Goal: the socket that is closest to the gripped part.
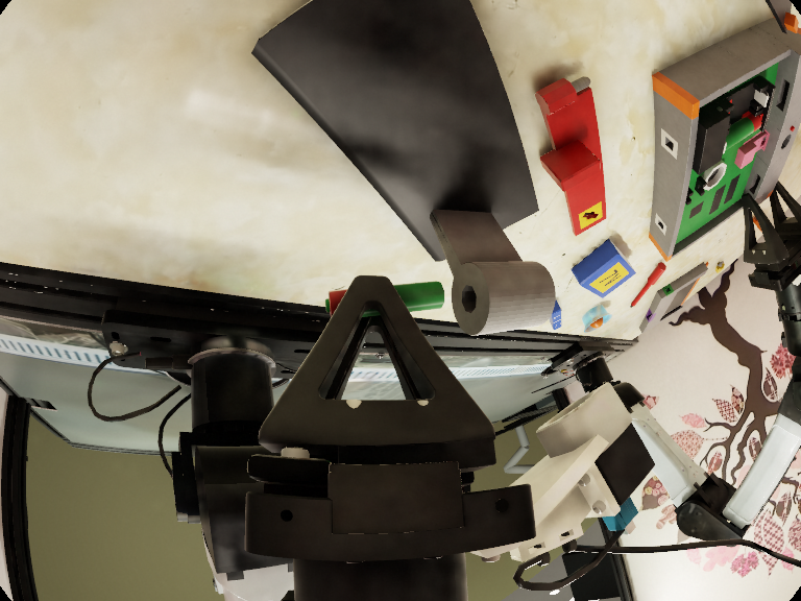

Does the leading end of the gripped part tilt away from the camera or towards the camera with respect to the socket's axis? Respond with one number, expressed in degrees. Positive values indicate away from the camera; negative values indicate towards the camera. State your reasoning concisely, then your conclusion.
If it were straight, the gripped part would be seen about 63° from end-on
It's seen about 69° from end-on
Its rear end leans 69 - 63 = 6° away from the camera, so its leading end points towards the camera
So: -6
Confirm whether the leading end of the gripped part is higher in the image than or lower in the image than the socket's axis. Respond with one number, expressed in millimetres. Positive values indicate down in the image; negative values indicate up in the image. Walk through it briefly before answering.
Leading end at [440, 294], socket at [468, 299]
Gap along the axis ≈ 15.7 mm
Pushed straight in, it lands at [469, 292]
Its miss has a component of 6.4 px up in the image
Scale that way ≈ 2.08 px/mm
Offset = 6.4 / 2.08 = 3.1 mm
So: -3.1
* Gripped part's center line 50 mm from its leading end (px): [330, 305]
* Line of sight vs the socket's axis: 58 deg
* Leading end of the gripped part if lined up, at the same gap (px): [439, 301]
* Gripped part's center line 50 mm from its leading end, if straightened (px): [331, 302]
